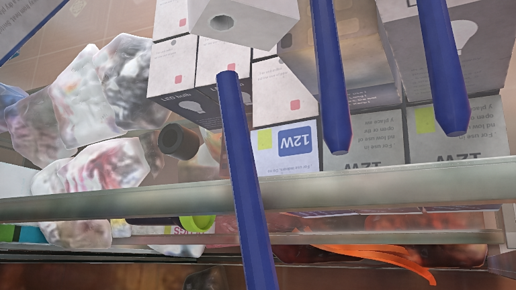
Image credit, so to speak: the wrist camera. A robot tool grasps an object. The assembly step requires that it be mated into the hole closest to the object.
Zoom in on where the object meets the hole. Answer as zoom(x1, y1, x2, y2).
zoom(120, 0, 340, 220)
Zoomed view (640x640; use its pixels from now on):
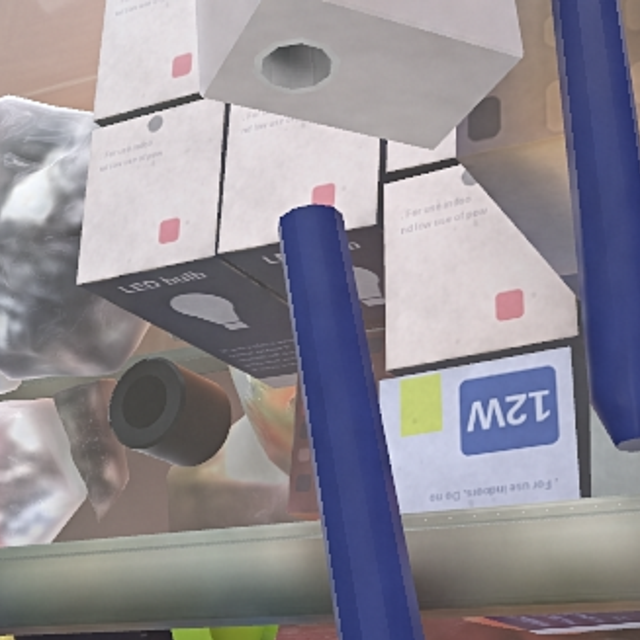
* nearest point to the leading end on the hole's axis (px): [311, 243]
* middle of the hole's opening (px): [296, 67]
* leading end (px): [310, 221]
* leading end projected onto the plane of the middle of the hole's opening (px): [295, 40]
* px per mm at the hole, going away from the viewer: 4.8

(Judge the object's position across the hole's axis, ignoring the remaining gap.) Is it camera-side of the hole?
Yes.

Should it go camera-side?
No.

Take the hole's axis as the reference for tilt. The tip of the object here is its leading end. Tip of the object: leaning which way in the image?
Left

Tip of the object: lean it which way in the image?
Right
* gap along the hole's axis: 26.3 mm
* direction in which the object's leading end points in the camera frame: [-0.17, -0.93, 0.33]
